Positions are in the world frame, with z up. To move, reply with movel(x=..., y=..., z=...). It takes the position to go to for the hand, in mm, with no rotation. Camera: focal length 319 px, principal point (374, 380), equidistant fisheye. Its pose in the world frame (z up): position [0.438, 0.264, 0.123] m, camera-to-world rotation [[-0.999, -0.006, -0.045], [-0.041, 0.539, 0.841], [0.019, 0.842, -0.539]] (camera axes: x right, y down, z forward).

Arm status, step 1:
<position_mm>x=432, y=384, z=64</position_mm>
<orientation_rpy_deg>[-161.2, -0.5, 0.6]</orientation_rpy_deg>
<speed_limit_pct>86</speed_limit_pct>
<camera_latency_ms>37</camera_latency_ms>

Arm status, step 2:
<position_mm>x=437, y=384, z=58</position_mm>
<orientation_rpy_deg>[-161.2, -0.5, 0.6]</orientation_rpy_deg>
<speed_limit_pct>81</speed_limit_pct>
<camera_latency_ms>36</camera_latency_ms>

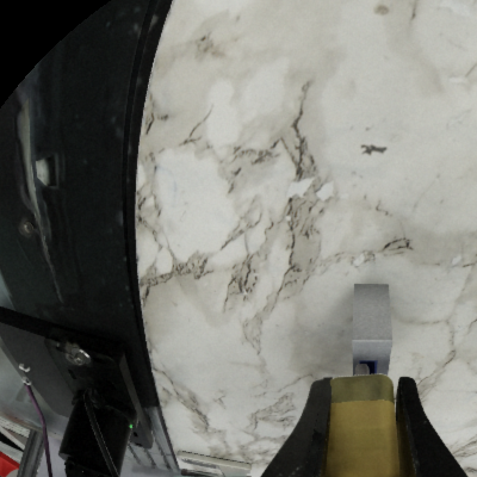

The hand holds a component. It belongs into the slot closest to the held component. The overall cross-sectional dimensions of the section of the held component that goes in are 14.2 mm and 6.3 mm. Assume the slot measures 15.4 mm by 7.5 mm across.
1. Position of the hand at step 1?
x=432, y=384, z=64
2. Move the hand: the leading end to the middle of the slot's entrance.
movel(x=435, y=384, z=57)
